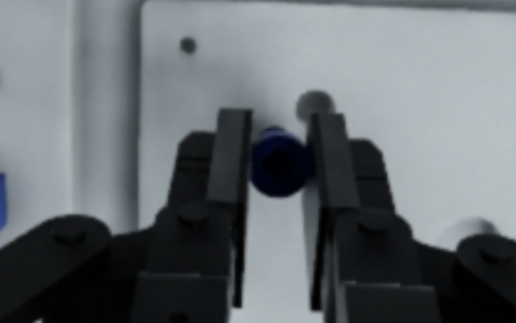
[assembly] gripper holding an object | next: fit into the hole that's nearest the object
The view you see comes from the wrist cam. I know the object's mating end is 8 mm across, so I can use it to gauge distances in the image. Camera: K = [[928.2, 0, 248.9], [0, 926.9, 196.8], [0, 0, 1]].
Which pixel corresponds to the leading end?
(274, 144)

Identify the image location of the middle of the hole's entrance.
(315, 109)

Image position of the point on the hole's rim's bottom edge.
(314, 129)

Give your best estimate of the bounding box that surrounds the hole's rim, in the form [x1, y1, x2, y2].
[295, 90, 334, 128]

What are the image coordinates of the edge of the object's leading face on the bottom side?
(274, 161)

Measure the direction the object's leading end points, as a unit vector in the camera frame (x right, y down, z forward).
[0.00, -0.22, 0.98]

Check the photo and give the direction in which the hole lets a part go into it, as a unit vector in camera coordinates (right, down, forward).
[-0.02, -0.24, 0.97]

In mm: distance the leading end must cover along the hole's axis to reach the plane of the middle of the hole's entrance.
Can't tell exactly when looking along the axis: probably 0 to 11 mm. A side view would help.

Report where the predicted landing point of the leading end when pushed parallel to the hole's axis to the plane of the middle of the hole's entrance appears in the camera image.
(274, 141)

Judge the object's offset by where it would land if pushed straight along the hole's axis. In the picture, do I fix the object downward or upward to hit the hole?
Fix it upward in the picture.

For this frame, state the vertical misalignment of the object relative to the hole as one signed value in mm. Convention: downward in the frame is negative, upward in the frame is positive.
-7.2 mm

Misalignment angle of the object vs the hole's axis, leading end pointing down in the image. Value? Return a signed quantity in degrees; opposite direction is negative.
1
